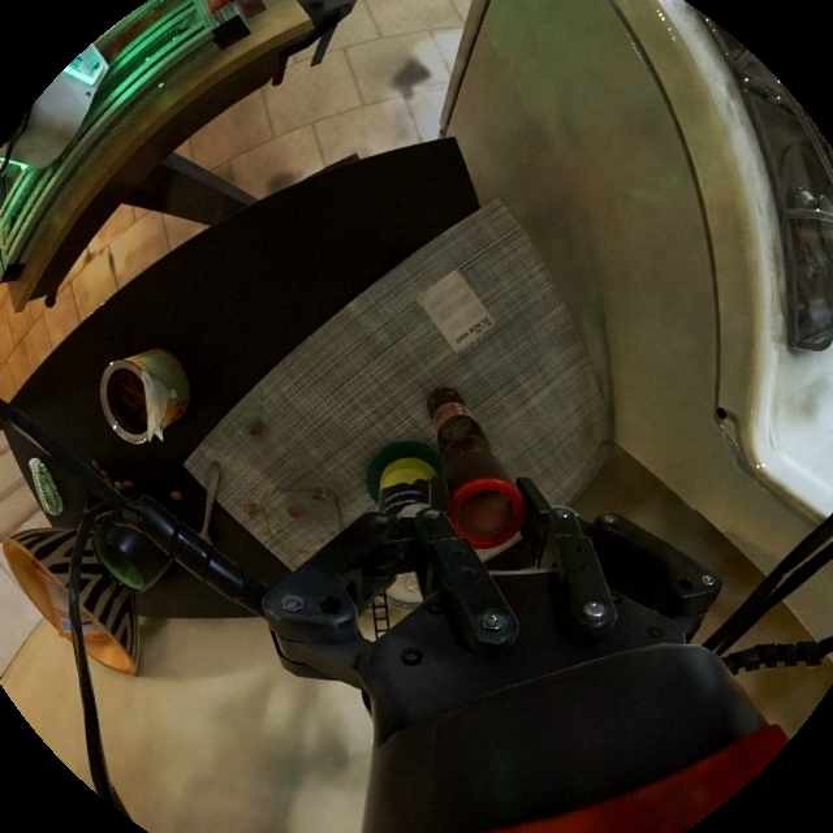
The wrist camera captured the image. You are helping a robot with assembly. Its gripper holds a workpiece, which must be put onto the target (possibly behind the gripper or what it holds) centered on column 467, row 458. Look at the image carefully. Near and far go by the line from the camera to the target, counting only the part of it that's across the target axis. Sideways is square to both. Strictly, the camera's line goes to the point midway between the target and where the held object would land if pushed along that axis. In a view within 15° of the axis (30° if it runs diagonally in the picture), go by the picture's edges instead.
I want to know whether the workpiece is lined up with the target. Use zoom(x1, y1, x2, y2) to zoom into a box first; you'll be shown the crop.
zoom(370, 380, 560, 570)
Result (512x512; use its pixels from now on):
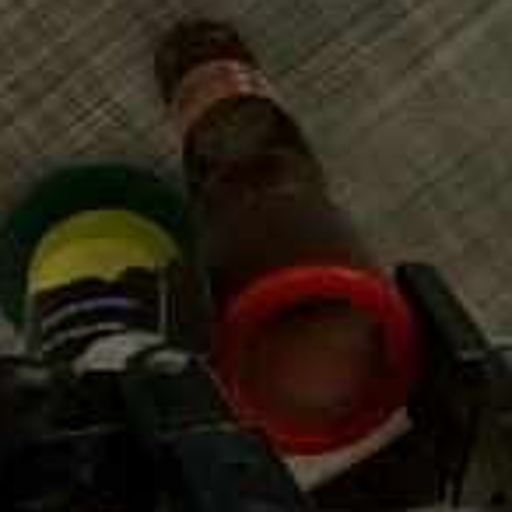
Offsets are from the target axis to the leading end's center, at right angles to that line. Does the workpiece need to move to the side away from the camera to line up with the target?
Yes
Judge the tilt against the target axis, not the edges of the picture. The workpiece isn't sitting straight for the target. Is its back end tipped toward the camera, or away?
Toward
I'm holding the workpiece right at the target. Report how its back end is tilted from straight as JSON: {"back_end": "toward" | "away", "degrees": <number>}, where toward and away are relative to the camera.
{"back_end": "toward", "degrees": 8}
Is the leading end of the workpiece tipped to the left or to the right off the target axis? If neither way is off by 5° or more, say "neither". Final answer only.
neither
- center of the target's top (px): x=264, y=211
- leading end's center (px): x=282, y=279
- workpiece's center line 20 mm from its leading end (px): x=295, y=326
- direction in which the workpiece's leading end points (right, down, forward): [0.04, -0.24, 0.97]
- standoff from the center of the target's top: 32 mm
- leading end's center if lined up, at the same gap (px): x=290, y=283
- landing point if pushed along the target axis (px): x=256, y=207
